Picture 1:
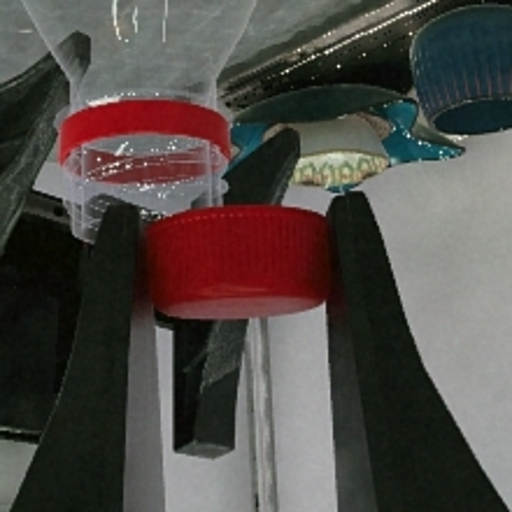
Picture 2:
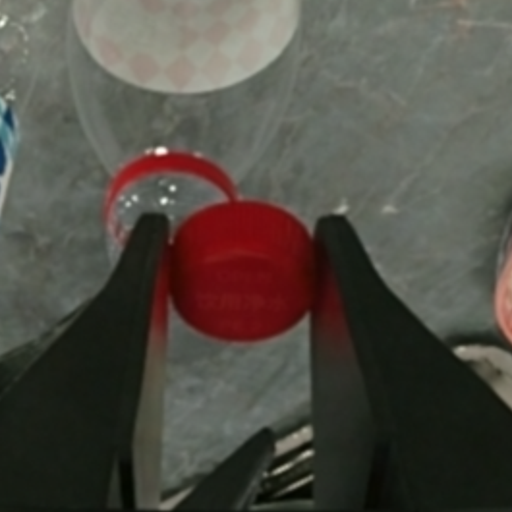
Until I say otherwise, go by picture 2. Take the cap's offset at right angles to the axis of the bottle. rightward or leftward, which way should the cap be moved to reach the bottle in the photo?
leftward

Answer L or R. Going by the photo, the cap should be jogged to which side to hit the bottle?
L

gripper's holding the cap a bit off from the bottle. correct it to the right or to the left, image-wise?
to the left

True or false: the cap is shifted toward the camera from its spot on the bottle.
True

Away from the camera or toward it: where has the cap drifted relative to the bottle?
Toward it

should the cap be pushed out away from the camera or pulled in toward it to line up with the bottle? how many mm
pushed out away from the camera, 3.3 mm
